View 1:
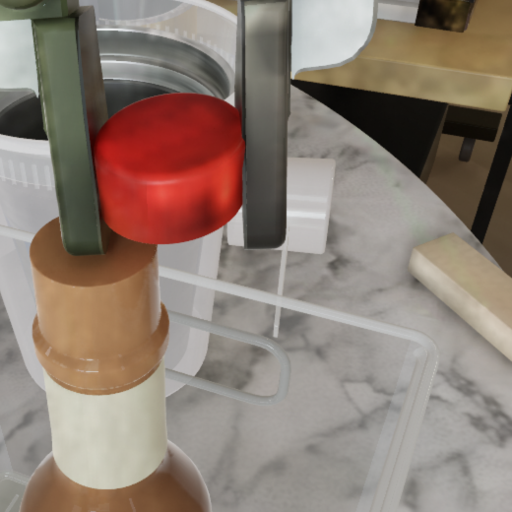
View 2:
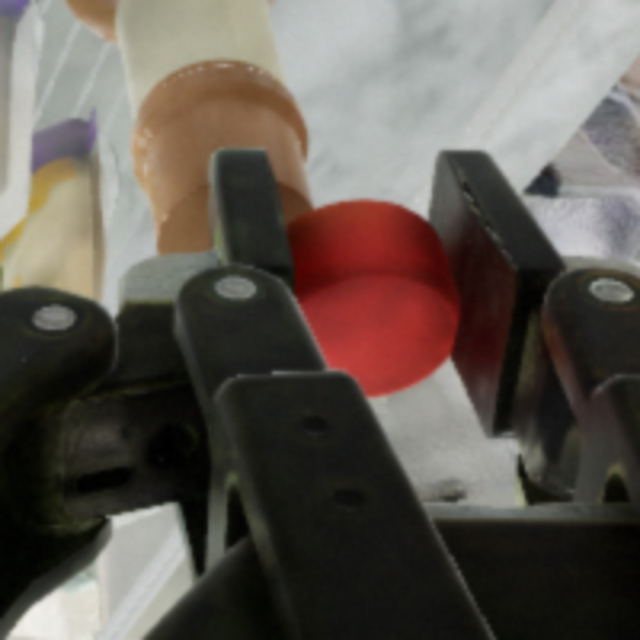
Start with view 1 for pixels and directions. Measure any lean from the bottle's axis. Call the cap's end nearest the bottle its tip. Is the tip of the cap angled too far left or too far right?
Too far right
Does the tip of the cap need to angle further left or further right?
Further left
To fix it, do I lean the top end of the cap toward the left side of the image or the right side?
Right side
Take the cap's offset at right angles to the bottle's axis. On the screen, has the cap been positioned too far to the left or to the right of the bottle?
It has been positioned too far to the right.
